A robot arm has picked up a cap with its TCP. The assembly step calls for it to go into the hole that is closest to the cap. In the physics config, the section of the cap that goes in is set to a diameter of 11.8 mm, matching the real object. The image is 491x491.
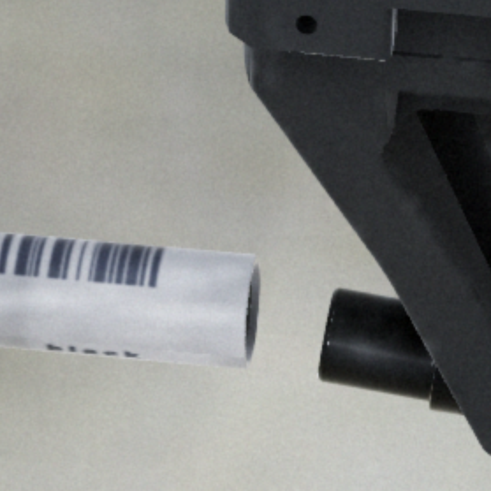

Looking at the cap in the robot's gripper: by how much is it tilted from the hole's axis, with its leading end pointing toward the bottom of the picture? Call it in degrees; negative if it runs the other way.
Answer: -5.2
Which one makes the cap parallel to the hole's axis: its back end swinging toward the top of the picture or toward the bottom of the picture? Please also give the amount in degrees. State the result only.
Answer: 5.2° up
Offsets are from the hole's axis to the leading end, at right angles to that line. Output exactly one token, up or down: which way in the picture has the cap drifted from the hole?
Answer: down
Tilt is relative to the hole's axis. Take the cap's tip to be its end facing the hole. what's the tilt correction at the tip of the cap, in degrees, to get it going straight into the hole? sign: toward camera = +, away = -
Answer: -4.1°
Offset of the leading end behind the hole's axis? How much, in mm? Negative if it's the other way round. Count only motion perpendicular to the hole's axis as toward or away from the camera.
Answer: 3.8
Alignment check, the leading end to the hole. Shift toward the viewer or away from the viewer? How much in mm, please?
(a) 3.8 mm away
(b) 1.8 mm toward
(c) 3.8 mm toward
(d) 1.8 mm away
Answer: c
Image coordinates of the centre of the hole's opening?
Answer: (252,312)
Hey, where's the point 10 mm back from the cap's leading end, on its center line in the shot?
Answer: (406,348)
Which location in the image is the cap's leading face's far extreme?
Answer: (327,333)
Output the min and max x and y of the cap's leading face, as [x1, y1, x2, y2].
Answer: [316, 286, 334, 380]
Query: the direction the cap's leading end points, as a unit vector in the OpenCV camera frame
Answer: [-0.98, -0.18, 0.09]
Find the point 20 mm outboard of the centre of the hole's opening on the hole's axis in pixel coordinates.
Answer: (415,327)
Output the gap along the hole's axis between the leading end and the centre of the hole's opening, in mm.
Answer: 8.7
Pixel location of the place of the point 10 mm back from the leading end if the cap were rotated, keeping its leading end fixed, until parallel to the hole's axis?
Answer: (406,341)
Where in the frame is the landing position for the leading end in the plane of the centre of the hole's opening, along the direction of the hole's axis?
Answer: (254,327)
